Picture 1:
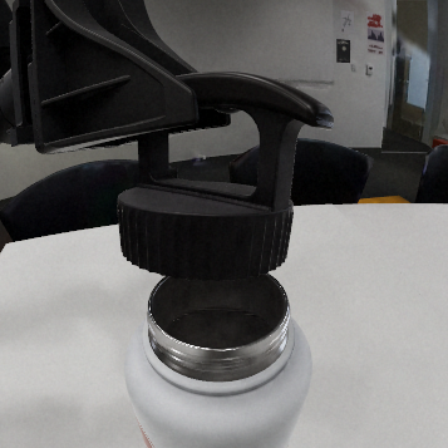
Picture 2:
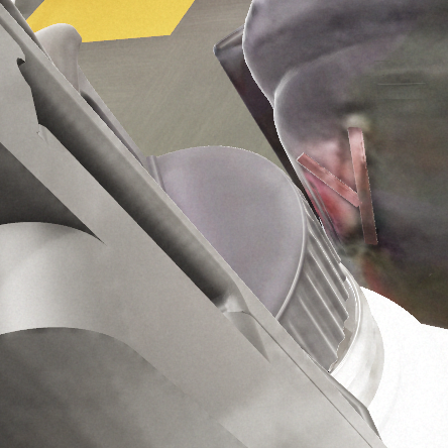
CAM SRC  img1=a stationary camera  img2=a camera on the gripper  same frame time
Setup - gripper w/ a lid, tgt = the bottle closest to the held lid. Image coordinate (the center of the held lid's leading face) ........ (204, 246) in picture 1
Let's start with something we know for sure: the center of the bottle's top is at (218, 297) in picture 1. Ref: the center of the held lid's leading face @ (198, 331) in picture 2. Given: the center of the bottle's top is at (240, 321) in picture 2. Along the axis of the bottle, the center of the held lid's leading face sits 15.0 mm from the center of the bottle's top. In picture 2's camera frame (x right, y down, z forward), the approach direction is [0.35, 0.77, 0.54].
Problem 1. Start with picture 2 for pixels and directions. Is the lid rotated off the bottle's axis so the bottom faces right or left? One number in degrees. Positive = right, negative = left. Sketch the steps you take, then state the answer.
Bottom at (198, 331)
10 mm back along its center line: (176, 305)
If it were straight, that would be at (184, 299)
The difference has a component of 9.7 px left
At about 4.76 px/mm, that's 9.7 / 4.76 = 2.0 mm
Its upper end leans asin(2.0 / 10) = 12° that way, so its bottom points right
=> +12

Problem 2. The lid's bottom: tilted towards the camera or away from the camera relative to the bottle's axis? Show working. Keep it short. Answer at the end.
Bottom at (198, 331)
10 mm back along its center line: (176, 305)
If it were straight, that would be at (184, 299)
The difference has a component of 1.6 px towards the camera
At about 3.25 px/mm, that's 1.6 / 3.25 = 0.5 mm
Its upper end leans asin(0.5 / 10) = 3° that way, so its bottom points away from the camera
=> Away

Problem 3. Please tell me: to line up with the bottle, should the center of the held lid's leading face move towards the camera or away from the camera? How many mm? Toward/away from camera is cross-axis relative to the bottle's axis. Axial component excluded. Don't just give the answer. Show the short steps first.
Picture 2: bottom at (198, 331), bottle at (240, 321)
Picture 1: bottom at (204, 246), bottle at (218, 297)
Let g be the gap along the axis, d the offset away from picture 2's camera, and s the offset to the right in picture 2
s ≈ -9.5 mm
In picture 2 it looks 1.4 mm out along the axis: 0.71 g + 0.7 d + 0.02 s = 1.4
In picture 1 it looks 21.1 mm out along the axis: 0.78 g - 0.35 d - 0.52 s = 21.1
Solving: g = 14.9 mm, d = -12.9 mm
=> Away, 12.9 mm
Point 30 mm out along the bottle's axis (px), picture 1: (216, 231)
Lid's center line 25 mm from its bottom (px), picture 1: (205, 186)
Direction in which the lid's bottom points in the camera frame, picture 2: [0.52, 0.64, 0.56]
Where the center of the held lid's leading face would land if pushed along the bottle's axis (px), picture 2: (218, 375)
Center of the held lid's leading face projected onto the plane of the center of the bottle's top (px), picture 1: (205, 276)

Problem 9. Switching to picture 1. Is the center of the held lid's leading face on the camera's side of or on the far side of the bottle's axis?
Far side

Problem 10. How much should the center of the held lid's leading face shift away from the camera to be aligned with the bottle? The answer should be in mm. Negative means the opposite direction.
-15.1
